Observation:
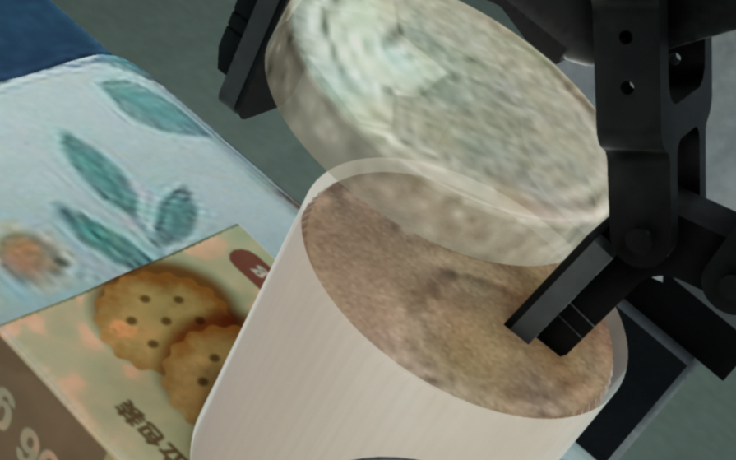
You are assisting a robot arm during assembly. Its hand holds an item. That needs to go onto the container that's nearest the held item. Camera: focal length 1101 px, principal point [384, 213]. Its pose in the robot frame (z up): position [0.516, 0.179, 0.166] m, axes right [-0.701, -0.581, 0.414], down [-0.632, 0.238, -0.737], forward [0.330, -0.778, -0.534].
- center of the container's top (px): [464, 282]
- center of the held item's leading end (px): [437, 127]
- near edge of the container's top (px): [414, 381]
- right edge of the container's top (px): [614, 373]
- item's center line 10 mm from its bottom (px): [460, 92]
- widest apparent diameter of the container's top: 350 px
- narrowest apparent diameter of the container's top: 191 px
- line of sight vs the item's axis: 62°
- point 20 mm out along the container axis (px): [508, 214]
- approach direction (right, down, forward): [-0.41, 0.74, 0.53]
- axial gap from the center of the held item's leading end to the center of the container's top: 21.4 mm
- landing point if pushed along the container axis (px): [396, 200]
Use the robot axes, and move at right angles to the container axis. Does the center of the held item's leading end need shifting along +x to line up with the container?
no
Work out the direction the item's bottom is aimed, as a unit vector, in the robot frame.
[0.06, 0.01, -1.00]
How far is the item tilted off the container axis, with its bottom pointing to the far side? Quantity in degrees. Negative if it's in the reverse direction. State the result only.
+1
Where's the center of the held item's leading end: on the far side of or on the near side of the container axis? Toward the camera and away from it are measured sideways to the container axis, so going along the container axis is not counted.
far side
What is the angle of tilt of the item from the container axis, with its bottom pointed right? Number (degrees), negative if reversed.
-3
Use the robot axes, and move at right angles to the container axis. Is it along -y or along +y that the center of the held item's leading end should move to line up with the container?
+y
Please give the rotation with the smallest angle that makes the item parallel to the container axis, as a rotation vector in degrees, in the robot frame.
[0, 3, 0]
